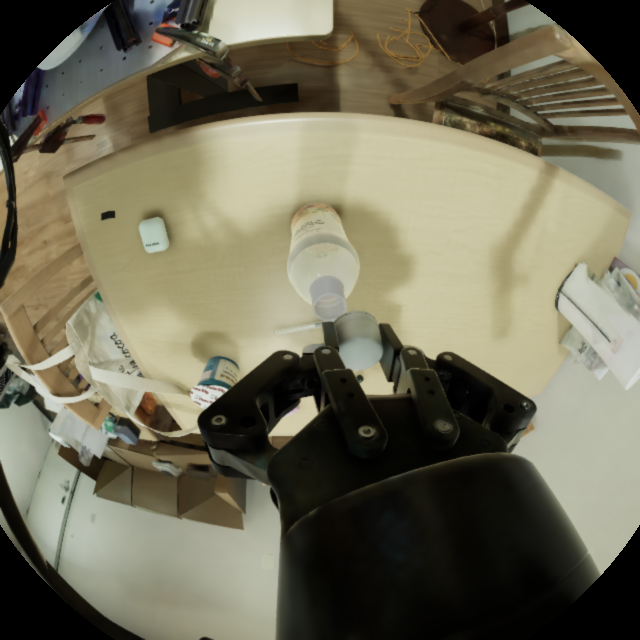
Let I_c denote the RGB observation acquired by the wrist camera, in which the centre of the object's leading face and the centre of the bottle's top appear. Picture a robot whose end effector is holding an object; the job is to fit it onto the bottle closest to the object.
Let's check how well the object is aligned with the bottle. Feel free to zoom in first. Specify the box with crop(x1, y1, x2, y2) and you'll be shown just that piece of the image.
crop(310, 260, 440, 390)
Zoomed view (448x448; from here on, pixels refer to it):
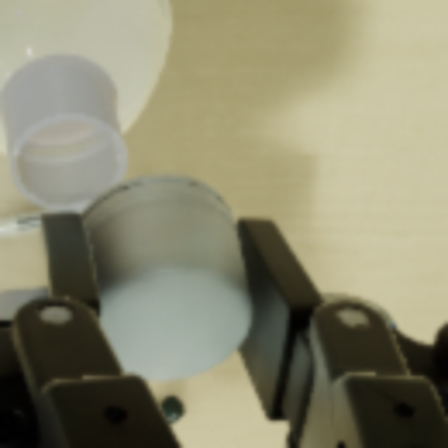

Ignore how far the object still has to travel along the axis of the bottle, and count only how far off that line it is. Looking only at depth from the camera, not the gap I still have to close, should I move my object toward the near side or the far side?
Toward the near side.

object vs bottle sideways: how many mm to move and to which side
13.4 mm, left

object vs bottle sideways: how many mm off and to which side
13.4 mm, right

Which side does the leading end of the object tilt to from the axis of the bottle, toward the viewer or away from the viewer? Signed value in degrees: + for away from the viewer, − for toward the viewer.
0

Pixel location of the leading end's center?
(153, 237)

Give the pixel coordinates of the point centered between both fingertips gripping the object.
(153, 262)

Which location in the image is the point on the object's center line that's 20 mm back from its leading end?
(166, 311)

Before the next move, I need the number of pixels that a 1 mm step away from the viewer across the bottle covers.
3.9

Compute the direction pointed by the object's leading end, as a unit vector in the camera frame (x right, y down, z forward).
[-0.02, -0.62, 0.78]

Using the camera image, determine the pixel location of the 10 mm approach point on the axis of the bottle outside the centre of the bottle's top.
(73, 193)

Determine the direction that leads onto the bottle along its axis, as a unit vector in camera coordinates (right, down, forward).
[-0.06, -0.61, 0.79]

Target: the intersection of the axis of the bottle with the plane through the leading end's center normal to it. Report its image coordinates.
(80, 234)
